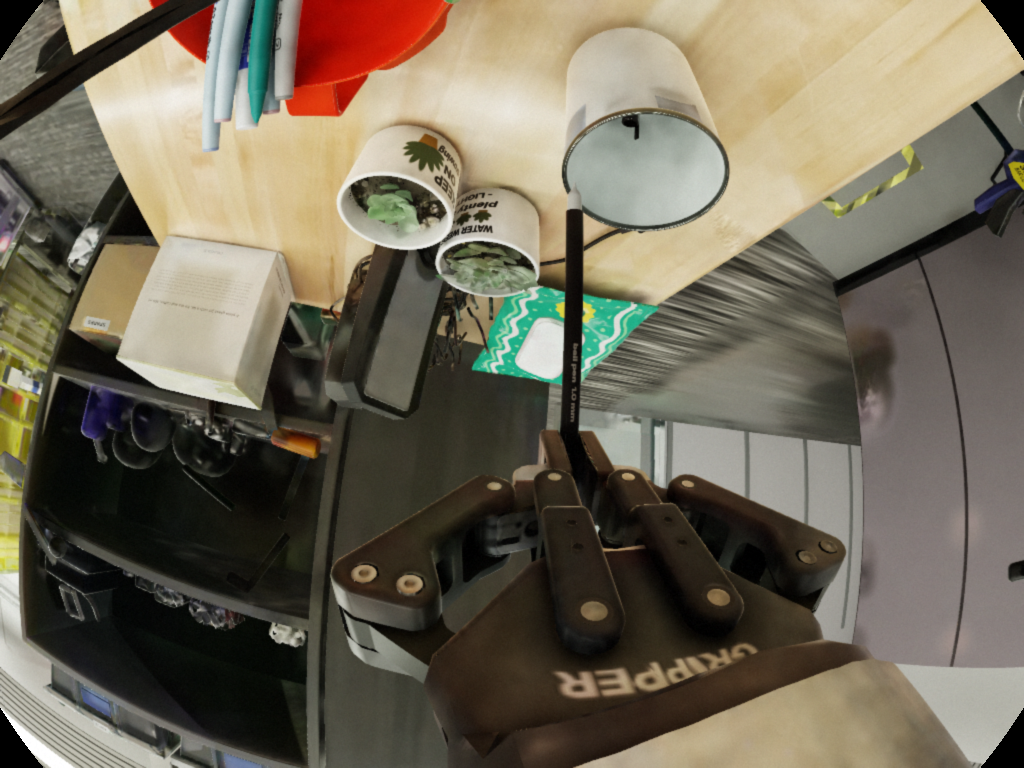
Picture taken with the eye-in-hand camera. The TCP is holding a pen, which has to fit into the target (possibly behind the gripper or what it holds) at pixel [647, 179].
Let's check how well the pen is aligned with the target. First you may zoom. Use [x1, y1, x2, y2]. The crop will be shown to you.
[370, 0, 880, 510]
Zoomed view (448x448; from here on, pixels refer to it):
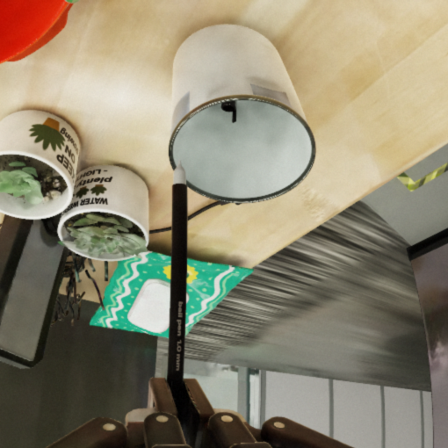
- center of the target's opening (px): (243, 157)
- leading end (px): (179, 159)
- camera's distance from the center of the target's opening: 19.0 cm
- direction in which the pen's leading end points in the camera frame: [0.04, -1.00, 0.01]
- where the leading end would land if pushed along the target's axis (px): (179, 155)
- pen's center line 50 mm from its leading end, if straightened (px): (178, 242)

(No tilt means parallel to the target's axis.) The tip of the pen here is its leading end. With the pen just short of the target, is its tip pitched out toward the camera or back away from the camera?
Out toward the camera

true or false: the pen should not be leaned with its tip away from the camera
false

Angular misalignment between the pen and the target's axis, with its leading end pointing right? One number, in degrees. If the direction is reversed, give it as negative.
1

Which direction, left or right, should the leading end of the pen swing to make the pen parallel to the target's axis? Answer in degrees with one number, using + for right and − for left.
-1
